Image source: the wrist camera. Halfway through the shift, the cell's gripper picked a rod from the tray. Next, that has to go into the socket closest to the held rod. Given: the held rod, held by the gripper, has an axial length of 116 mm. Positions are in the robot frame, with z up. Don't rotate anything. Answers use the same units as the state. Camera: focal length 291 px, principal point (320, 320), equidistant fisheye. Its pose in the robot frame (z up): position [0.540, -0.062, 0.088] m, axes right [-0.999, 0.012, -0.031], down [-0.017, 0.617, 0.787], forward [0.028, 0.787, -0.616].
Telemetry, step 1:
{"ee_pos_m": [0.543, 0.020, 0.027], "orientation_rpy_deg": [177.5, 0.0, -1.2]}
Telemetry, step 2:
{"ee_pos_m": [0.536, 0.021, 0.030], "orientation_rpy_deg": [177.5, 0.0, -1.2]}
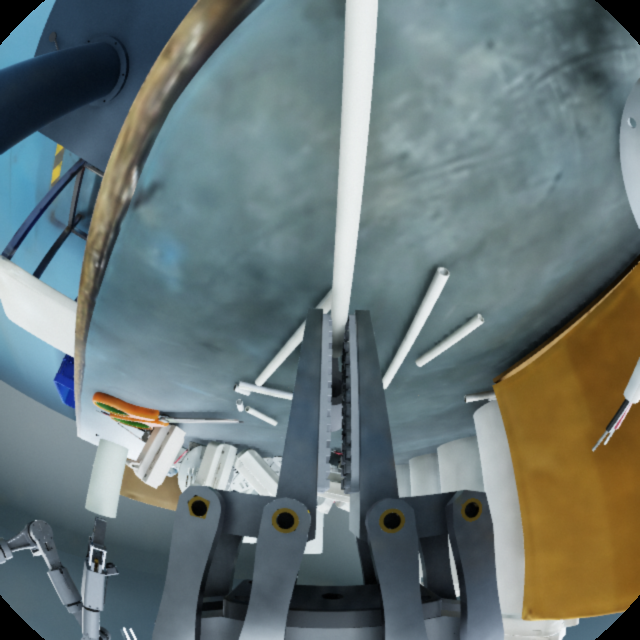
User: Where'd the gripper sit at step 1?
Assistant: [0.543, 0.020, 0.027]

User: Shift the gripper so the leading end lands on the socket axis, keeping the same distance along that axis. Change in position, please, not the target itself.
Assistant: [0.000, 0.000, 0.004]

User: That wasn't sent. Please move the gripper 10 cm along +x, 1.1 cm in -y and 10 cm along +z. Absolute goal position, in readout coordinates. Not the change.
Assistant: [0.636, 0.010, 0.130]
